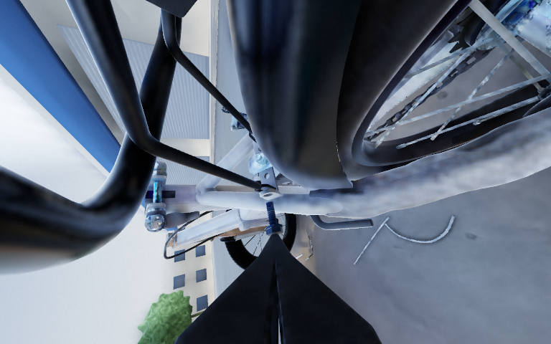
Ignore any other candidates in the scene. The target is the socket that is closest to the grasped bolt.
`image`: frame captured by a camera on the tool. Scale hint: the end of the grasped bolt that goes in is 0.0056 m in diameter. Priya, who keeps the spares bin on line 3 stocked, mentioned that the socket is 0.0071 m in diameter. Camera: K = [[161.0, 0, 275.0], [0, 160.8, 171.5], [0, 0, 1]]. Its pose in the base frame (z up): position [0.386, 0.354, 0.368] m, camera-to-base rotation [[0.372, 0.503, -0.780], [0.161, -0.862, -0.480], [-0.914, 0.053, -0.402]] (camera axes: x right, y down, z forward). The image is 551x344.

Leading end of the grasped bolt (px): [269, 203]
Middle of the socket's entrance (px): [268, 195]
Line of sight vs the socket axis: 74 degrees
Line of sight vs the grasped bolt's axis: 68 degrees
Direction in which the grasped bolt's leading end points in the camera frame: [-0.19, -0.83, 0.53]
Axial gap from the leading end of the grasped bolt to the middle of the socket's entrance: 6.3 mm
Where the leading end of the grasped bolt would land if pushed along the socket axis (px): [267, 194]

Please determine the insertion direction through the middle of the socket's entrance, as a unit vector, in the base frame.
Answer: [-0.84, 0.54, -0.02]

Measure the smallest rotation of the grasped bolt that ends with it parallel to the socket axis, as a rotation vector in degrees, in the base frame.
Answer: [2, 3, -7]

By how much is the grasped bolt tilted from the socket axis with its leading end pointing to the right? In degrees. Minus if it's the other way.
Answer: 1

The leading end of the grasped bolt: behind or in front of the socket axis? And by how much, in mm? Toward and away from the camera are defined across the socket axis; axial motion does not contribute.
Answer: Unclear from this view: probably between 3.0 mm in front and 9.0 mm behind. A closer look or another angle would help.

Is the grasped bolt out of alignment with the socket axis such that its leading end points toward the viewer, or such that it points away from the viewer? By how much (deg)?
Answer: Hard to tell from this view: somewhere between 13 degrees toward and 16 degrees away. I'd look again from closer, or from another side.

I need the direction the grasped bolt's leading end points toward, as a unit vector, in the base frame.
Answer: [-0.90, 0.43, -0.08]
